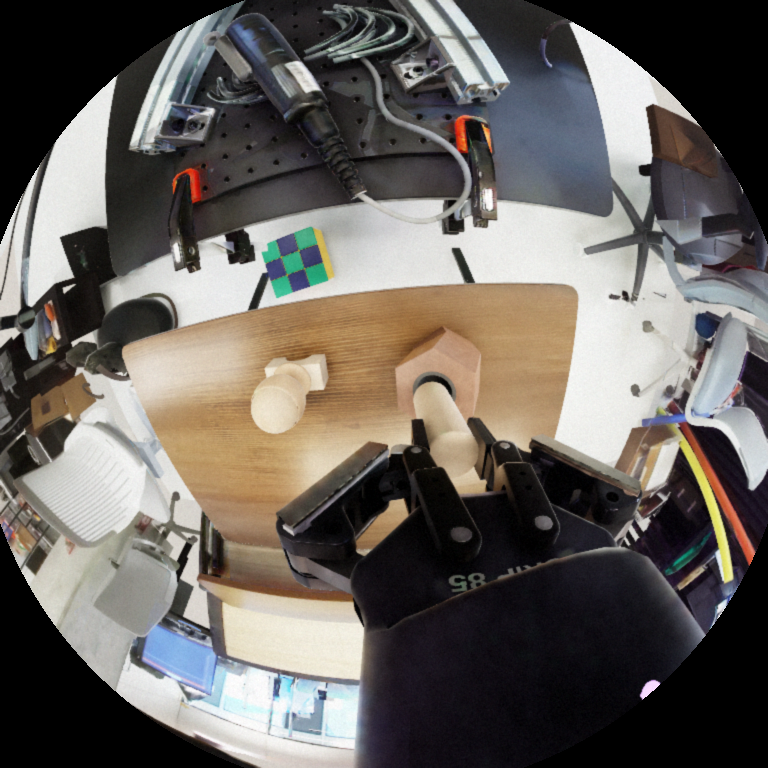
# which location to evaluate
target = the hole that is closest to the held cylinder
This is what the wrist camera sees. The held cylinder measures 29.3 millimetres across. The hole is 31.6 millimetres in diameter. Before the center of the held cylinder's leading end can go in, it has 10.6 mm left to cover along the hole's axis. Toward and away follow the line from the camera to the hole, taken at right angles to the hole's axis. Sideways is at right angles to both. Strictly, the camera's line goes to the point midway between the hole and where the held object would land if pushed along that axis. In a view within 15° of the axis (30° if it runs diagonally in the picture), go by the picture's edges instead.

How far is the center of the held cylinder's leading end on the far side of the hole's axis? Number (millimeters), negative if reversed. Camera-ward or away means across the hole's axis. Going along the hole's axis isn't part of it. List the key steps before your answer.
Leading end at (431, 398), hole at (434, 392)
Gap along the axis ≈ 10.6 mm
Pushed straight in, it lands at (434, 393)
Its miss has a component of 0.5 px to the far side
Scale that way ≈ 1.04 px/mm
Offset = 0.5 / 1.04 = 0.5 mm
Answer: 0.5
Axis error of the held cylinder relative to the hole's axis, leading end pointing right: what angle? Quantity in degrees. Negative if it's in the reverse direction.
-16
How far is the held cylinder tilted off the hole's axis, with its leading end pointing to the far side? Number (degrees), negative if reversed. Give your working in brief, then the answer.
Leading end at (431, 398)
50 mm back along its center line: (440, 424)
If it were straight, that would be at (412, 431)
The difference has a component of 16.7 px to the near side
At about 1.24 px/mm, that's 16.7 / 1.24 = 13.5 mm
Its rear end leans asin(13.5 / 50) = 16° that way, so its leading end points to the far side
Answer: 16
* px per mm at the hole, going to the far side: 1.0
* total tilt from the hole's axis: 23 deg
